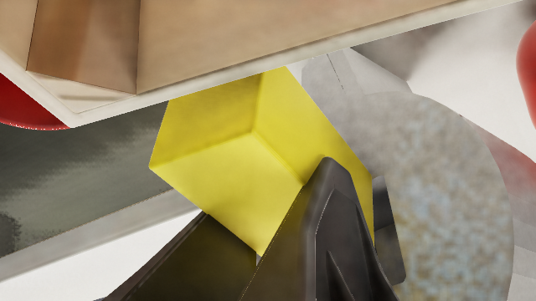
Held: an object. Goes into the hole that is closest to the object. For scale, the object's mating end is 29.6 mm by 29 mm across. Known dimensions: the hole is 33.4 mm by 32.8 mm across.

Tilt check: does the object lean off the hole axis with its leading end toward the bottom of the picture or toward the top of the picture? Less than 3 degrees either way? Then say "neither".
Down
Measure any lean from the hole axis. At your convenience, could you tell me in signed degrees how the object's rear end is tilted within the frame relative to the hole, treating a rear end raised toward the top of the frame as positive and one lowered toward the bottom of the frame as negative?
+19°
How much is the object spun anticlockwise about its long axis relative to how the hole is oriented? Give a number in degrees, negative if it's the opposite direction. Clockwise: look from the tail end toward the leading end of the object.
-2
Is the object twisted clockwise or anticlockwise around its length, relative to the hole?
Clockwise
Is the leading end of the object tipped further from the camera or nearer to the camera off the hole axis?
Further
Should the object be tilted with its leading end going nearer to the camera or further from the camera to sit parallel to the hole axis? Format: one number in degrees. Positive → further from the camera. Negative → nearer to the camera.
-7
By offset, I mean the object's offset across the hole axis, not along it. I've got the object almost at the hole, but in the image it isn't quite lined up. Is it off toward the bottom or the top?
top
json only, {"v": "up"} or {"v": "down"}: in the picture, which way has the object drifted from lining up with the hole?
{"v": "up"}
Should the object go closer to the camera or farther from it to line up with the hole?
Closer
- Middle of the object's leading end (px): [330, 225]
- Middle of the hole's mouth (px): [350, 242]
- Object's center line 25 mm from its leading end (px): [286, 182]
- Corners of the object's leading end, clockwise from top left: [292, 197], [372, 174], [376, 261], [286, 278]
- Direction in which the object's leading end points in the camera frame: [0.55, 0.56, 0.62]
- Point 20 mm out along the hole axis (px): [304, 230]
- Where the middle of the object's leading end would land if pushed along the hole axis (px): [346, 230]
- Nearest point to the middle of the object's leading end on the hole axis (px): [333, 238]
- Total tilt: 20 degrees
